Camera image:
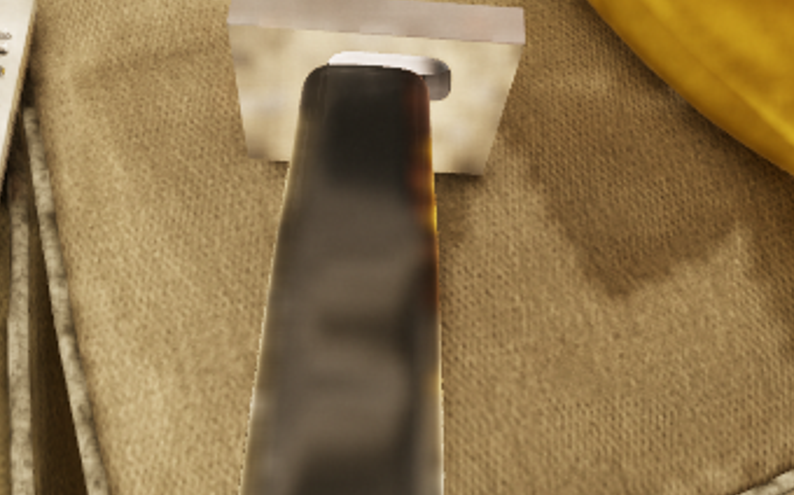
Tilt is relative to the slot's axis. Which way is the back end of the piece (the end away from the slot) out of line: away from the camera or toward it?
Toward it
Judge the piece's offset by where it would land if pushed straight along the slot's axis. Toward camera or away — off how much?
3.1 mm toward the camera.
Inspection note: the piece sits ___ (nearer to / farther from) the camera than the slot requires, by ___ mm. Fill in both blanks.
Nearer to, 3.1 mm
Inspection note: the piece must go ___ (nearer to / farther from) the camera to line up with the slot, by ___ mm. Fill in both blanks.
Farther from, 3.1 mm
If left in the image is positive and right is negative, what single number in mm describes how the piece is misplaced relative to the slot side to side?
+7.1 mm
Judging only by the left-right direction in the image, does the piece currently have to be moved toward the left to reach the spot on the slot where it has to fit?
No
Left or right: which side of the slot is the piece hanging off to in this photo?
left
